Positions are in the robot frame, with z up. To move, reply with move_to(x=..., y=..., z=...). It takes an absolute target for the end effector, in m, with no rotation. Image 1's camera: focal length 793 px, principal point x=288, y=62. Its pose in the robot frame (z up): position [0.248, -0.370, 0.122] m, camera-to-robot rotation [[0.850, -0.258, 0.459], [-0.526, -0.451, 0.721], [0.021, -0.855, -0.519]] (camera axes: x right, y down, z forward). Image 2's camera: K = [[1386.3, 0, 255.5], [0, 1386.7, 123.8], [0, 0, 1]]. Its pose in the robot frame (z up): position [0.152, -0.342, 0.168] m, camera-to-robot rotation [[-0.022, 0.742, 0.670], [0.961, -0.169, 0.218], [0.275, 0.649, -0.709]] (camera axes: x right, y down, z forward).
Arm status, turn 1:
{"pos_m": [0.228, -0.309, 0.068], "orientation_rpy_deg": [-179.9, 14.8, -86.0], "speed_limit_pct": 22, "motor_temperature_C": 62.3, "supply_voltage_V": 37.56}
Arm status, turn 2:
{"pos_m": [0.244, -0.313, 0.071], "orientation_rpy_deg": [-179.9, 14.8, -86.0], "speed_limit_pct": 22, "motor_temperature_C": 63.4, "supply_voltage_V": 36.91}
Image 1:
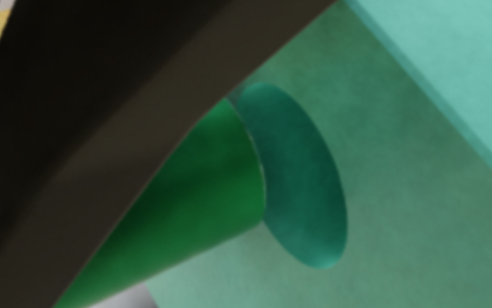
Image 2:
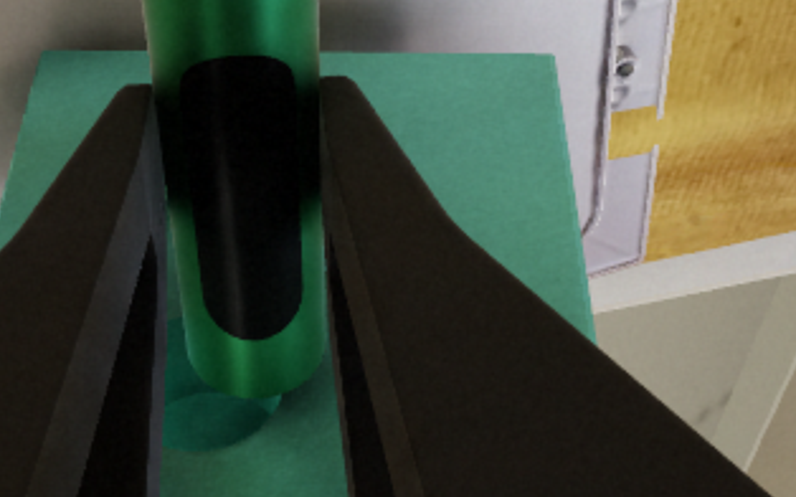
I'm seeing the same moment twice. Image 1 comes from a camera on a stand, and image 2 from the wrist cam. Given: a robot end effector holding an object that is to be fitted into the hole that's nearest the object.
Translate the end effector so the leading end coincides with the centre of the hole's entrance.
move_to(x=0.247, y=-0.320, z=0.072)
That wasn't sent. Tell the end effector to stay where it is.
move_to(x=0.244, y=-0.313, z=0.071)
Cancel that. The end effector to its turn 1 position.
move_to(x=0.228, y=-0.309, z=0.068)
